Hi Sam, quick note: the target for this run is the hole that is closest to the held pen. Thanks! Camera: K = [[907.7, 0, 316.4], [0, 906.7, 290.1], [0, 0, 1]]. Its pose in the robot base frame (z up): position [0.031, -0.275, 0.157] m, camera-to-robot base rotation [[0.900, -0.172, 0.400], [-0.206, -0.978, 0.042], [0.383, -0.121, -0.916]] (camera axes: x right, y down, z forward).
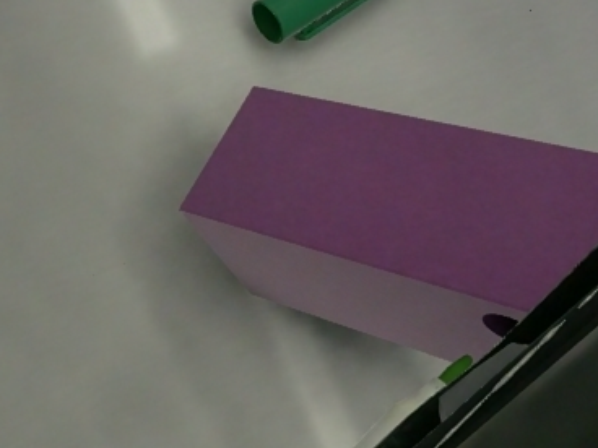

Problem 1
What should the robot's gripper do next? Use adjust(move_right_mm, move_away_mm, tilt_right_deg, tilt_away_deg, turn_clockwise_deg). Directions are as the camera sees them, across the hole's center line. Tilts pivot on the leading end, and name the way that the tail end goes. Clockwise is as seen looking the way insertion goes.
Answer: adjust(4.3, -4.2, 17, 1, 0)
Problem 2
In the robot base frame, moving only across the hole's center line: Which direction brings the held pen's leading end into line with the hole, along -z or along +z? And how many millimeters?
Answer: +z, 5.7 mm
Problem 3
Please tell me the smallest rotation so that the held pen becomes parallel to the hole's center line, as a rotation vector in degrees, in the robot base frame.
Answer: [-5, 5, 15]
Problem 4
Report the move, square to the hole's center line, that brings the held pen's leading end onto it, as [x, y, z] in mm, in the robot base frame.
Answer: [1.4, -1.2, 5.7]
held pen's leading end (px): (470, 356)
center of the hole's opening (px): (511, 330)
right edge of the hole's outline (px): (540, 343)
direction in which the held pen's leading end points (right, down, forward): [0.69, -0.69, 0.24]
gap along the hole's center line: 5.8 mm
